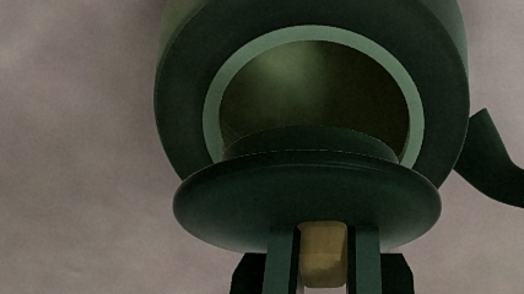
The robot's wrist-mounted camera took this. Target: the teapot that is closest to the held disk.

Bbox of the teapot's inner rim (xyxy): [216, 41, 409, 208]
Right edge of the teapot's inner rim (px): (410, 135)
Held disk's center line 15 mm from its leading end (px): (310, 227)
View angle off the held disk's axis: 64°
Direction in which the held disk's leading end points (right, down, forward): [-0.04, -0.90, 0.43]
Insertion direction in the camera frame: [-0.07, -0.54, 0.84]
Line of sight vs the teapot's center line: 29°
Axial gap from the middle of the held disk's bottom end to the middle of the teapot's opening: 19.0 mm
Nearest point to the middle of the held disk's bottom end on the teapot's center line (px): (314, 170)
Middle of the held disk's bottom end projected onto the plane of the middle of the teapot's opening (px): (312, 129)
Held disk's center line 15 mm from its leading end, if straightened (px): (309, 205)

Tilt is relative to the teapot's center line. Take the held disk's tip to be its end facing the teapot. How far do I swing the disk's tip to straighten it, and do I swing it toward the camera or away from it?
32°, away from the camera
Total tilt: 32°
